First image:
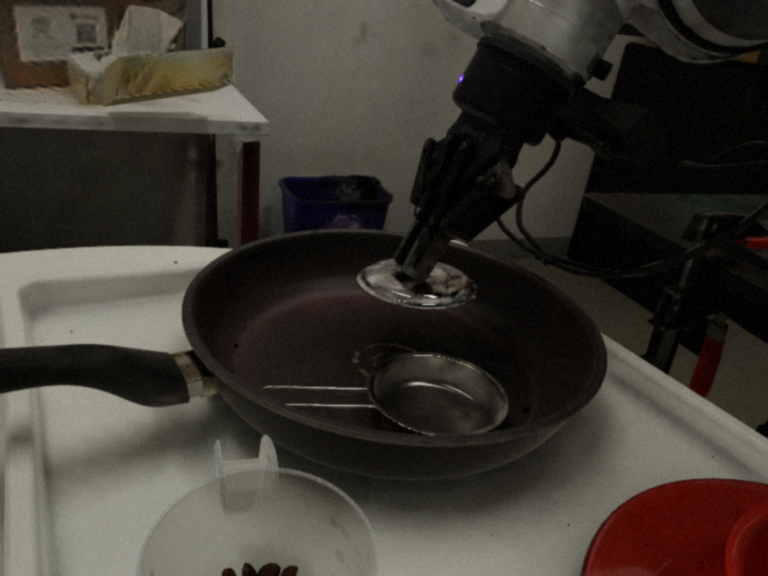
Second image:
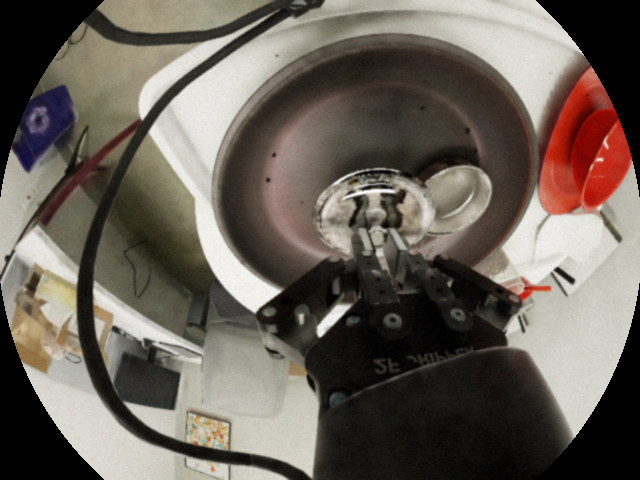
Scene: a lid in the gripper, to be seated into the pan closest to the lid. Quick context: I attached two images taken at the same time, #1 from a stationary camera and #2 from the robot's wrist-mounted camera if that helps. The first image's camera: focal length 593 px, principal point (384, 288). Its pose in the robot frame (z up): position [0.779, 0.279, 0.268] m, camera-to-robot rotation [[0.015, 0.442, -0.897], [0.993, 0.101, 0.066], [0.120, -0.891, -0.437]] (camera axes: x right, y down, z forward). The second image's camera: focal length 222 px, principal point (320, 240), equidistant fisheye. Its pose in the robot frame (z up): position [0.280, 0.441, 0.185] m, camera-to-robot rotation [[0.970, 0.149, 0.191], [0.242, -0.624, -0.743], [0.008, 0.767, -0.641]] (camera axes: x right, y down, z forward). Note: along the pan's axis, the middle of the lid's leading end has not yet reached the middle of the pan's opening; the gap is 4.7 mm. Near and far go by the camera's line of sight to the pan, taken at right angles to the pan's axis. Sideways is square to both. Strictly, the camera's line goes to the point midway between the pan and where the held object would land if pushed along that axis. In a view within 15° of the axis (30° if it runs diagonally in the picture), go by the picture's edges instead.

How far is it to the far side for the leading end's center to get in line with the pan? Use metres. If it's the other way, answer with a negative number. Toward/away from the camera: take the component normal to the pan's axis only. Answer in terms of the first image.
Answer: -0.0299

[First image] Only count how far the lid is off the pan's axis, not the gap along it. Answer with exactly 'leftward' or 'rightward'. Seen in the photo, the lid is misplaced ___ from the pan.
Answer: rightward

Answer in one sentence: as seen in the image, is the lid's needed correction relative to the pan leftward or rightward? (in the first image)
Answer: Its needed correction is leftward.

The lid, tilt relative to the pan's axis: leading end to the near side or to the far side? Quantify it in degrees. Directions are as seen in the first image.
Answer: near side, 4°

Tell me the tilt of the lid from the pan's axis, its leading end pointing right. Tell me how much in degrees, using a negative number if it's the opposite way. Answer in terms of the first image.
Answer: 3

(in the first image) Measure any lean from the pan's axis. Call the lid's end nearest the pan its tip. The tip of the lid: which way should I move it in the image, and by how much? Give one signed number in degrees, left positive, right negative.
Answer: 3°
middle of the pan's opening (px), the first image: (397, 303)
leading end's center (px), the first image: (417, 283)
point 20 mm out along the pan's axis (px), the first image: (400, 279)
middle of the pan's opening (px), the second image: (394, 235)
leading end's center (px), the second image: (375, 220)
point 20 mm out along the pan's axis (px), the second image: (399, 253)
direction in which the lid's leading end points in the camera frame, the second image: [0.07, -0.78, 0.63]
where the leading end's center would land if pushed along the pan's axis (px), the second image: (374, 216)
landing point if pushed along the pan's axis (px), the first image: (416, 288)
